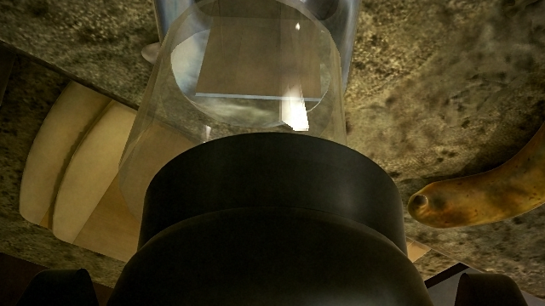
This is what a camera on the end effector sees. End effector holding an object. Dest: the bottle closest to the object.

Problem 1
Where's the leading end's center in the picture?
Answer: [273, 220]

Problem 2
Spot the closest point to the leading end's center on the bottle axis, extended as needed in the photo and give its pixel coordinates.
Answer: [232, 213]

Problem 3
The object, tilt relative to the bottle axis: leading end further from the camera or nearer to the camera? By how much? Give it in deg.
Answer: nearer, 1 deg

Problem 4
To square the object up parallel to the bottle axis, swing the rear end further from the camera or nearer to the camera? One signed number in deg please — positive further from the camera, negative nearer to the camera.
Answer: -1

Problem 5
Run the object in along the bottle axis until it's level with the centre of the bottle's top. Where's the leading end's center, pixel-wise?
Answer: [273, 210]

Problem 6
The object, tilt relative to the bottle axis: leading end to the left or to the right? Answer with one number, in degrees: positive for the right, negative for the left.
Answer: -2

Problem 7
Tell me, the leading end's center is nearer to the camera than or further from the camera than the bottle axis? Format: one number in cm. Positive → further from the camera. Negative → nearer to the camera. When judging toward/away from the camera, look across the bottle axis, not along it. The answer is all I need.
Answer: 0.1

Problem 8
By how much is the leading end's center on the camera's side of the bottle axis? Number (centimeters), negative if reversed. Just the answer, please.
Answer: -0.1

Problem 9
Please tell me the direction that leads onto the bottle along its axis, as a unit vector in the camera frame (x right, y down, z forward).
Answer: [0.05, -0.72, 0.69]

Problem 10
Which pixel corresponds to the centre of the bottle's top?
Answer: [233, 203]

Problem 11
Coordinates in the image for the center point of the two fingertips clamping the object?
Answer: [271, 300]

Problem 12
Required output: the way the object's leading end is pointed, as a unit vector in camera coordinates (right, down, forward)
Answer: [0.02, -0.74, 0.67]

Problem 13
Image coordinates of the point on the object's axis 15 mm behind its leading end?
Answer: [271, 294]

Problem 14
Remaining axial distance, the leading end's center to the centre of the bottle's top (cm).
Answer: 0.2 cm
